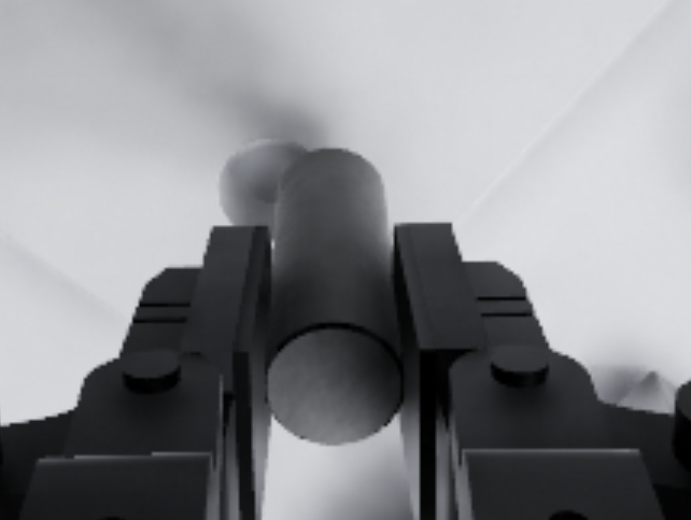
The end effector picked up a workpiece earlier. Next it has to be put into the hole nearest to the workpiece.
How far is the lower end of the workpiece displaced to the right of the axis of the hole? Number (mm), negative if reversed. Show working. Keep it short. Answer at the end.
Leading end at (331, 196), hole at (273, 191)
Gap along the axis ≈ 10.3 mm
Pushed straight in, it lands at (331, 168)
Its miss has a component of 56.7 px to the right
Scale that way ≈ 6.61 px/mm
Offset = 56.7 / 6.61 = 8.6 mm
So: 8.6
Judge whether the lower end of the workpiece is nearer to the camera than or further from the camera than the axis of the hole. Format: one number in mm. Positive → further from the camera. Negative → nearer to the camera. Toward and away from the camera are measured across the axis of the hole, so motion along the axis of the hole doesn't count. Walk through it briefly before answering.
Leading end at (331, 196), hole at (273, 191)
Gap along the axis ≈ 10.3 mm
Pushed straight in, it lands at (331, 168)
Its miss has a component of 26.2 px nearer to the camera
Scale that way ≈ 6.05 px/mm
Offset = 26.2 / 6.05 = 4.3 mm
So: -4.3
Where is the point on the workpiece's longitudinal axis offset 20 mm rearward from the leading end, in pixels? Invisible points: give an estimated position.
(332, 261)
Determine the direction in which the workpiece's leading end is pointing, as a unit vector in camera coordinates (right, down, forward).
[0.01, -0.35, 0.94]
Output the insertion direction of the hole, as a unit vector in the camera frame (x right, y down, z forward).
[0.02, -0.35, 0.94]
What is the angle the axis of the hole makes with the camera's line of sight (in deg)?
25
